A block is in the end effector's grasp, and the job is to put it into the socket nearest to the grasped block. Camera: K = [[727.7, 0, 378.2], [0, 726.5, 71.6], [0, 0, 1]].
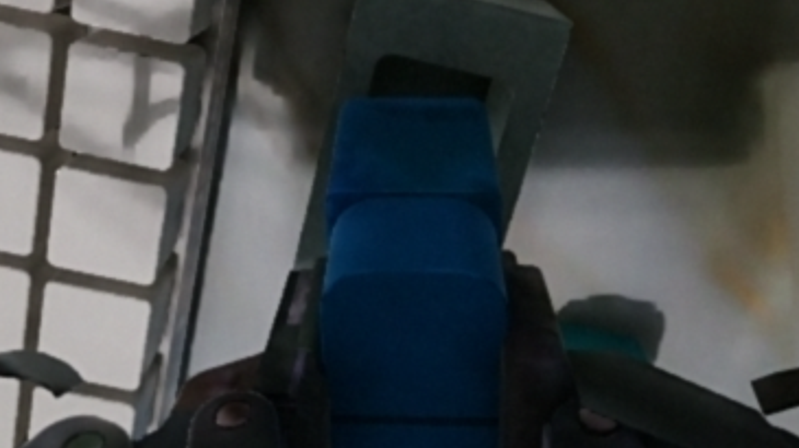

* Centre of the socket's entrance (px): [414, 191]
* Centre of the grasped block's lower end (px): [413, 220]
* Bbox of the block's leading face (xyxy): [338, 96, 488, 328]
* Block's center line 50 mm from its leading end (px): [414, 389]
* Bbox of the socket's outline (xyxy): [318, 50, 517, 320]
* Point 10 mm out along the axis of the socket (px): [414, 208]
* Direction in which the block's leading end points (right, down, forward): [0.04, -0.39, 0.92]
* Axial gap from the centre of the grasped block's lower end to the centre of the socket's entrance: 11 mm
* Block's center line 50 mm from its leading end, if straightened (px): [418, 351]
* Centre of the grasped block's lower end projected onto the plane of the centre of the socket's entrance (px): [413, 201]
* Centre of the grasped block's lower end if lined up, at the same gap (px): [414, 210]

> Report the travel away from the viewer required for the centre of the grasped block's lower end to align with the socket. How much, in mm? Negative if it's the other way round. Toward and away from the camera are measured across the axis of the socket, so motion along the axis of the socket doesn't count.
-3

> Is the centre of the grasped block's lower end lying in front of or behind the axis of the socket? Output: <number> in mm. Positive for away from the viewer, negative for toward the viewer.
+3

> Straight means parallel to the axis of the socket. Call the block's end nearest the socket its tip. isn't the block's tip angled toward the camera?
yes

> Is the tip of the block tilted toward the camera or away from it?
toward

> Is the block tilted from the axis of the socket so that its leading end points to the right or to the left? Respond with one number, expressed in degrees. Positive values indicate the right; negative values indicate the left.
+1.1

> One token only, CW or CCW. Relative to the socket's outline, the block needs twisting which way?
CW

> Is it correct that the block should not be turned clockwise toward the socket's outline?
No
